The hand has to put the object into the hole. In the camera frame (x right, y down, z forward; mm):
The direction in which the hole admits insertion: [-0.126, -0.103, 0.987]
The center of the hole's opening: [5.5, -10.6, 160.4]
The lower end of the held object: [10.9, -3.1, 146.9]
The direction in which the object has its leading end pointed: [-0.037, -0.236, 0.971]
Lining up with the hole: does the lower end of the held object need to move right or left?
Left
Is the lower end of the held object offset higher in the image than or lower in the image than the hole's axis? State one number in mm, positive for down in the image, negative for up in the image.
6.1
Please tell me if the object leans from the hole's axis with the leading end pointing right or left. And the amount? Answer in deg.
Right, 5 deg
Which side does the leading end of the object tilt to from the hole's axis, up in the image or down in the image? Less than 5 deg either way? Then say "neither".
Up
